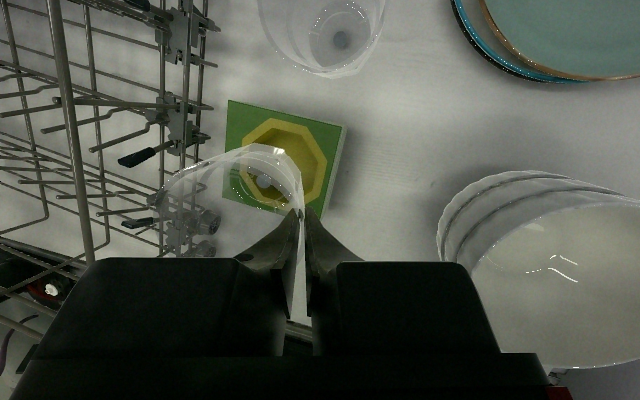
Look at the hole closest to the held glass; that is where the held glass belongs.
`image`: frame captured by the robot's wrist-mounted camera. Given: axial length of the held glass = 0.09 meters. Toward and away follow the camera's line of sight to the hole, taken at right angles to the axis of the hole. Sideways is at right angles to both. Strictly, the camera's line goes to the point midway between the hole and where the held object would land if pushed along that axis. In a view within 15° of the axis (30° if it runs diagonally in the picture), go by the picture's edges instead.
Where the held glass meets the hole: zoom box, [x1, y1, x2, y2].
[160, 60, 380, 280]
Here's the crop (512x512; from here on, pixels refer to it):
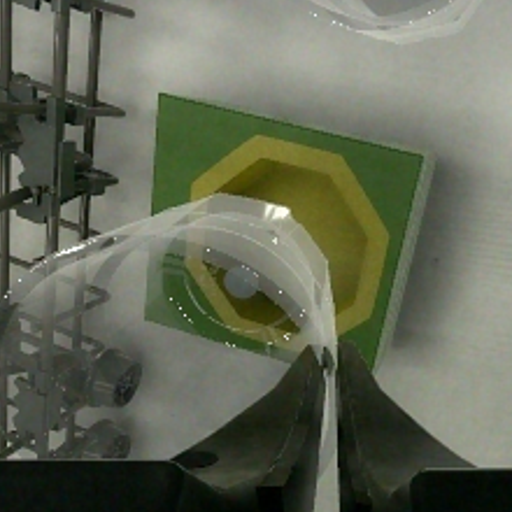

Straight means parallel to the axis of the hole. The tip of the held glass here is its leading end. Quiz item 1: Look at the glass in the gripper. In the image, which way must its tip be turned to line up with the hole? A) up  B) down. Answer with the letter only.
B

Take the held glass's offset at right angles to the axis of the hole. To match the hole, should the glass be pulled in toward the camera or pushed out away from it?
Pulled in

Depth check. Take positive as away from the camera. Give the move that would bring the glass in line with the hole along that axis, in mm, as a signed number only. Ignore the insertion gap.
-11

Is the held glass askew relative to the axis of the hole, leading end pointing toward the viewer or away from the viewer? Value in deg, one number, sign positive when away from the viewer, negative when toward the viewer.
8.6

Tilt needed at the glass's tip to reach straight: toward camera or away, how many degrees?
Toward, 8.6°
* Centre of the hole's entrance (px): [281, 250]
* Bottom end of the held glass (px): [244, 276]
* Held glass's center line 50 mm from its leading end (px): [210, 333]
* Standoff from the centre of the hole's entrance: 18 mm
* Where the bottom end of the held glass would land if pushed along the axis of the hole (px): [263, 266]
